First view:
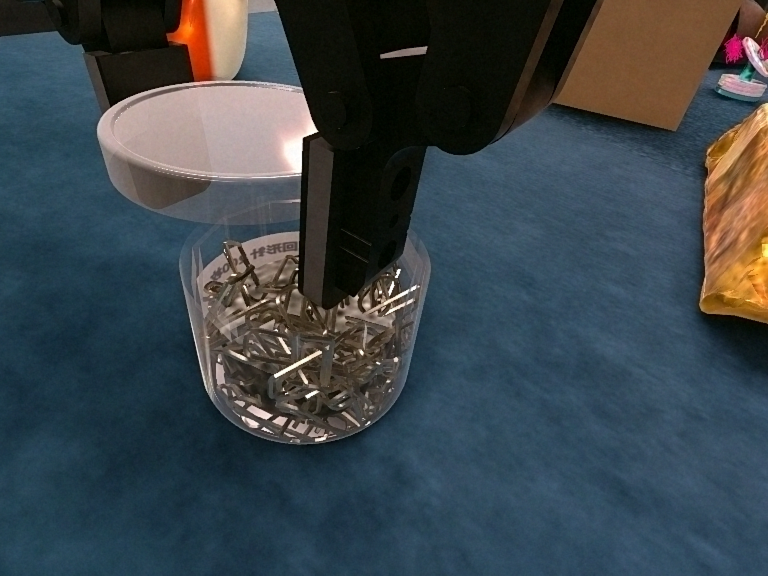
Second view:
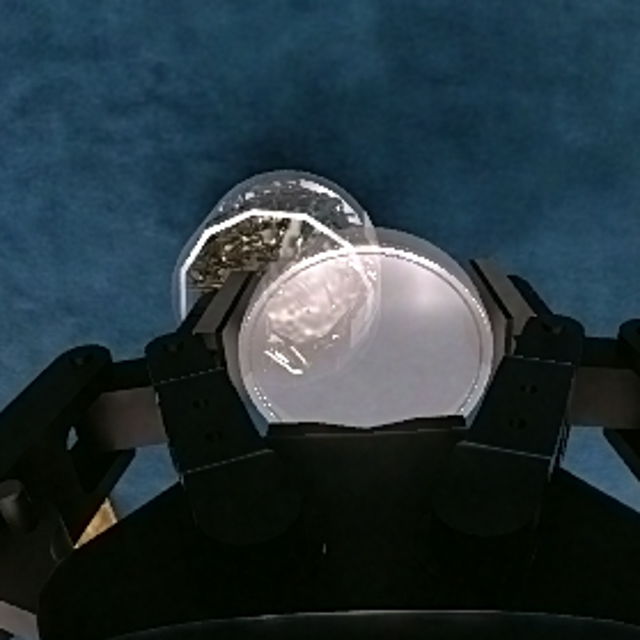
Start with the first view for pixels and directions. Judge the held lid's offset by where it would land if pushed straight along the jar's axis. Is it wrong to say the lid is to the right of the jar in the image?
Yes
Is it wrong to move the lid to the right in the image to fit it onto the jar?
No
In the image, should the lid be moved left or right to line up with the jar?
Right
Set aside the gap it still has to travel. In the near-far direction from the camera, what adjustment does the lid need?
Move it nearer the camera.
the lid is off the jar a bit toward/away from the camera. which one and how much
away, 20 mm
